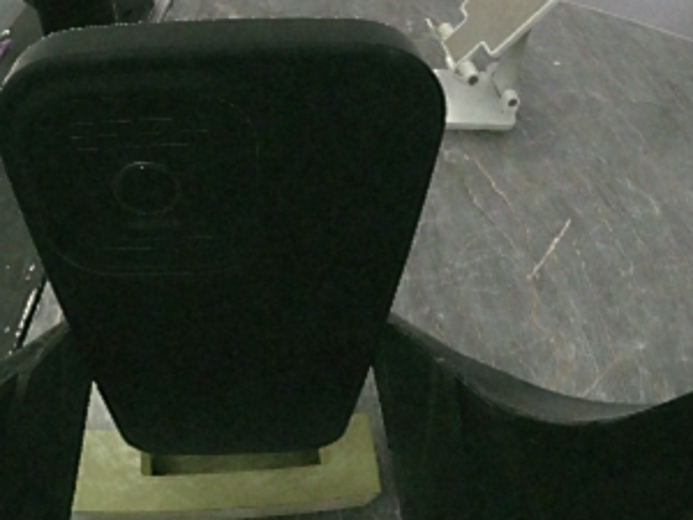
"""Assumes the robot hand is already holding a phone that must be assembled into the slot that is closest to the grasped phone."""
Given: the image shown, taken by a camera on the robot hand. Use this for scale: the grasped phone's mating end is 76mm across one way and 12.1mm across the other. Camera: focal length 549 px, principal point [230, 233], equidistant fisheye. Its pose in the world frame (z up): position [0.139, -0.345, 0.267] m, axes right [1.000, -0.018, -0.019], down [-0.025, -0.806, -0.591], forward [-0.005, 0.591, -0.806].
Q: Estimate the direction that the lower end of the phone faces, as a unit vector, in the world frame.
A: [0.00, -0.13, -0.99]
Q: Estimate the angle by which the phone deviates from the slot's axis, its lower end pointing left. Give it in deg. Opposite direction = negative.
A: 0
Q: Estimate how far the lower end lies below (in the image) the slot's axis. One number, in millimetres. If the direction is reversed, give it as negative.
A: 3
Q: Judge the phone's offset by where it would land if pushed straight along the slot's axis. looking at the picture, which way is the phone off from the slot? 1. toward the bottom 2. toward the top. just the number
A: 1
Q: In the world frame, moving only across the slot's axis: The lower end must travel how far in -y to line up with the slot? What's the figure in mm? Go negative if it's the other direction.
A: -3
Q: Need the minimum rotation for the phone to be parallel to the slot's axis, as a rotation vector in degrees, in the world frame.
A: [7, 0, 0]
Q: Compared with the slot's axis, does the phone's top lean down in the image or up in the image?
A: up
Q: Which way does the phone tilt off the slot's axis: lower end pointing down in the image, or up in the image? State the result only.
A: down
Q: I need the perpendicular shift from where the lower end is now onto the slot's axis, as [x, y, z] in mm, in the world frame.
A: [-0.1, 2.8, 0.0]
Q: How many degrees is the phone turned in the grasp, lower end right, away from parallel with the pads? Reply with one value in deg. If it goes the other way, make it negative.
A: 1
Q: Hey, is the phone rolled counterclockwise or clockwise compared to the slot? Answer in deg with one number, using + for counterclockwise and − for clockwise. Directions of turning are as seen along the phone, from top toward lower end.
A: -2
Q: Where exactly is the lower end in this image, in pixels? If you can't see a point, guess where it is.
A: [234, 440]
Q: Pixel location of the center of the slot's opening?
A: [235, 454]
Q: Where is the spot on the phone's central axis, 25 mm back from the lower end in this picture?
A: [232, 412]
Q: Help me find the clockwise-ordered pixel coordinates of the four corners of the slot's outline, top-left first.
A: [140, 440], [327, 427], [332, 463], [140, 476]
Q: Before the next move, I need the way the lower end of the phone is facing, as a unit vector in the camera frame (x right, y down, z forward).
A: [0.03, 0.69, 0.72]
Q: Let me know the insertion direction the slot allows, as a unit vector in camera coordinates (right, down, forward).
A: [0.02, 0.59, 0.81]
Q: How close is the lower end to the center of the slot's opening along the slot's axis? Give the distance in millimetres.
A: Hard to tell when looking along the axis: probably 19 to 44 mm. A look from the side would help.
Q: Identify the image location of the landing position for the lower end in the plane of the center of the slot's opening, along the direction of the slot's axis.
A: [235, 460]
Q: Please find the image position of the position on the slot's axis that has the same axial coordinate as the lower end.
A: [234, 433]
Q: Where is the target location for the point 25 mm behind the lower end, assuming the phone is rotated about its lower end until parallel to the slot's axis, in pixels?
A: [233, 421]
